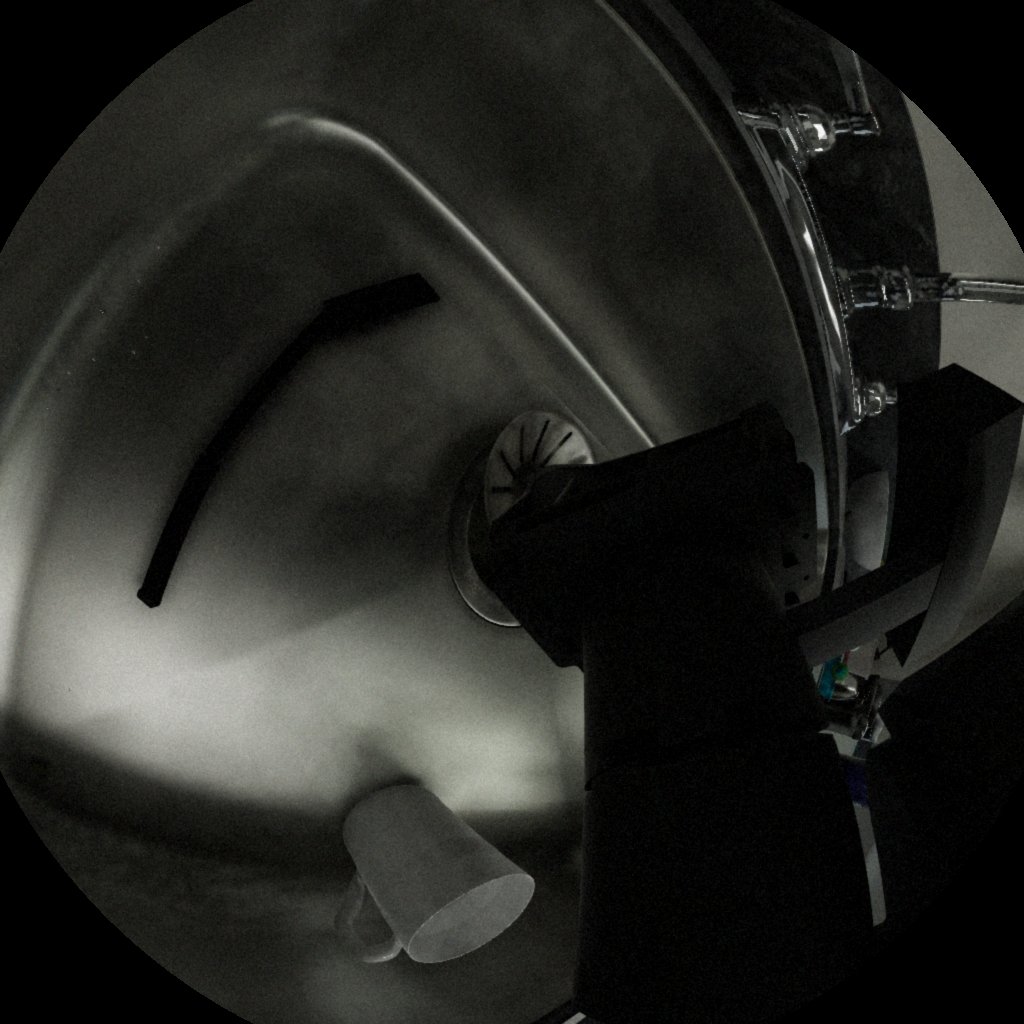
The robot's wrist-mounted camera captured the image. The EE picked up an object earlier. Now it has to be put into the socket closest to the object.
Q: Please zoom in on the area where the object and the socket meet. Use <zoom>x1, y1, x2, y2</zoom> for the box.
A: <zoom>310, 190, 820, 700</zoom>
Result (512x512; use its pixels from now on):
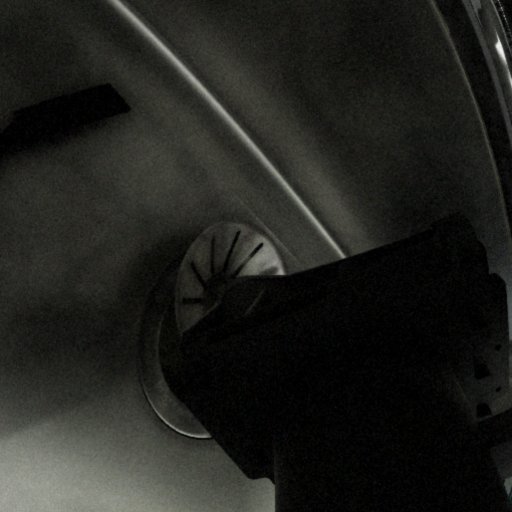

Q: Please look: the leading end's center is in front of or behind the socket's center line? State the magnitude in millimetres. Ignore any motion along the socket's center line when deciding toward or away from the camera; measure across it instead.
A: 15 mm in front

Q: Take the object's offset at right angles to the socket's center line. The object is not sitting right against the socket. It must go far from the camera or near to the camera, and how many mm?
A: Far from the camera, by 15 mm.

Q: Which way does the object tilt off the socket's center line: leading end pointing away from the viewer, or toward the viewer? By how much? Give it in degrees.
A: 1 degree toward

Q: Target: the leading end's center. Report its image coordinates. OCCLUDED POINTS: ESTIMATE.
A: [220, 299]

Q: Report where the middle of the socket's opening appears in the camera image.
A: [224, 343]

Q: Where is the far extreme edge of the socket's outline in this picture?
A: [287, 347]

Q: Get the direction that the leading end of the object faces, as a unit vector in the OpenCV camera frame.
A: [-0.65, -0.08, 0.76]

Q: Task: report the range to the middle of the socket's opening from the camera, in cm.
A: 23.2 cm

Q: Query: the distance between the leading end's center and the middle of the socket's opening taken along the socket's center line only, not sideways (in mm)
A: 9

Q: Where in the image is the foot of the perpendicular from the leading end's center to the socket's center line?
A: [235, 345]

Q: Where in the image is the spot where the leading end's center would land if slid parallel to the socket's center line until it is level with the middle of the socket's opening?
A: [210, 298]
